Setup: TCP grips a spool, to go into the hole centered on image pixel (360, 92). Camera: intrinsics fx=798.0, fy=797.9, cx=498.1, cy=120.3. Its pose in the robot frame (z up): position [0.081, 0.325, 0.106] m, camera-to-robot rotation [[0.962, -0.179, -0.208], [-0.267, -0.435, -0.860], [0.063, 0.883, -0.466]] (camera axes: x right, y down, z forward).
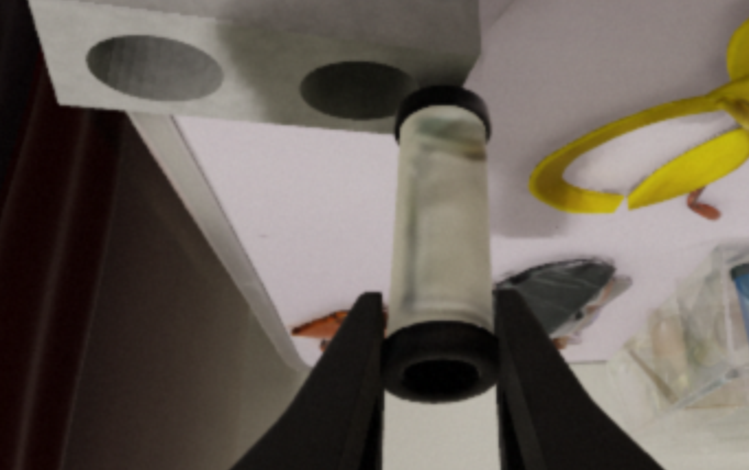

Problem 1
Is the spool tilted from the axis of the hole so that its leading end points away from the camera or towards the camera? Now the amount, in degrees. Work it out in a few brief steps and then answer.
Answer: If it were straight, the spool would be seen about 62° from end-on
It's seen about 46° from end-on
Its back end leans 62 - 46 = 16° towards the camera, so its leading end points away from the camera
=> away, 16°
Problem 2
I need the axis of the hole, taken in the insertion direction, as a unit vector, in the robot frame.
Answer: [0.00, 0.00, -1.00]
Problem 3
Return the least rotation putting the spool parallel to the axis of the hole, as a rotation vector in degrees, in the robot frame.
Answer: [15, -5, 0]
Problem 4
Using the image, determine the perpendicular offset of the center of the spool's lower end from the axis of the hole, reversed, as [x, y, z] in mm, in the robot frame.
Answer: [-13.6, 8.5, 0.0]
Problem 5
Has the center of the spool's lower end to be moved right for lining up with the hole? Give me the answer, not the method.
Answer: no
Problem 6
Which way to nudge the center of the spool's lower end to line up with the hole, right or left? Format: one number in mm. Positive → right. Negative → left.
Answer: -15.8
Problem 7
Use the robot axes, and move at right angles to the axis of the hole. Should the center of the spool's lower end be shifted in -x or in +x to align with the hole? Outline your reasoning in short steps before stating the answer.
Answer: Move right ≈ -15.8 mm, along [0.93, -0.37, 0.00]
Move away from the camera ≈ -2.9 mm, along [-0.37, -0.93, 0.00]
x: -15.8 × 0.93 + -2.9 × -0.37 = -13.6 mm
=> -x
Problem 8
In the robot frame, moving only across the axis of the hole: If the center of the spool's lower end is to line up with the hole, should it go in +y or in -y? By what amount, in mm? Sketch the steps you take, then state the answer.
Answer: Move right ≈ -15.8 mm, along [0.93, -0.37, 0.00]
Move away from the camera ≈ -2.9 mm, along [-0.37, -0.93, 0.00]
y: -15.8 × -0.37 + -2.9 × -0.93 = 8.5 mm
=> +y, 8.5 mm
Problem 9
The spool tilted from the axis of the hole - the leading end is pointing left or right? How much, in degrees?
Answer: right, 1°
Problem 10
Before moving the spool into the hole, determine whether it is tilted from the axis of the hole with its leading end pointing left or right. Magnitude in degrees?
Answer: right, 1°
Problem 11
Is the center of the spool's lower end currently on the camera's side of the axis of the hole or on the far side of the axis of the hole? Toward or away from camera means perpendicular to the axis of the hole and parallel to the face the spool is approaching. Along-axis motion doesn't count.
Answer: far side
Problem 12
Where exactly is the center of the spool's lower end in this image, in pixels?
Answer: (442, 117)
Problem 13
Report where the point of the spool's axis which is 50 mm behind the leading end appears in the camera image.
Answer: (449, 355)
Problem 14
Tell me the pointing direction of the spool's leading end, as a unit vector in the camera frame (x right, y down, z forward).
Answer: [-0.07, -0.73, 0.68]
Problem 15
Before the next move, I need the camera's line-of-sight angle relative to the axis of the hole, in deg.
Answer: 60°
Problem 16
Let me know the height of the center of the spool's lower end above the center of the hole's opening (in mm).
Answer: 3.9 mm
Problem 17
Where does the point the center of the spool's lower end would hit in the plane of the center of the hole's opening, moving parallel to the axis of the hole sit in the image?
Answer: (442, 99)
